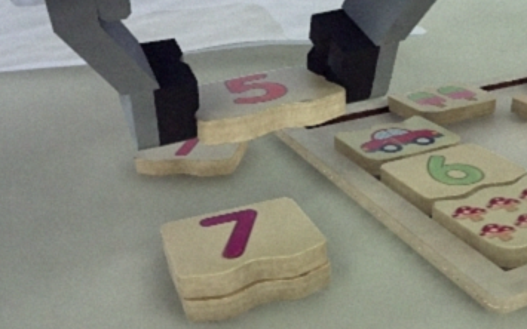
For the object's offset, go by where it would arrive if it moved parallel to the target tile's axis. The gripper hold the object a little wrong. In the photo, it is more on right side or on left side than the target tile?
Right side
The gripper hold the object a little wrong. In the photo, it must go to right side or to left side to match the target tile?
Left side
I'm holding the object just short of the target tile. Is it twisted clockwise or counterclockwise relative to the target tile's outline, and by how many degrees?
Counterclockwise, 3 degrees.
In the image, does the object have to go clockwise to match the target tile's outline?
Yes.
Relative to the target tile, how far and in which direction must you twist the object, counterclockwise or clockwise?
Twist it 3° clockwise.
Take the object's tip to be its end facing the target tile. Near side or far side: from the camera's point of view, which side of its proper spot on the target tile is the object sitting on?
Far side
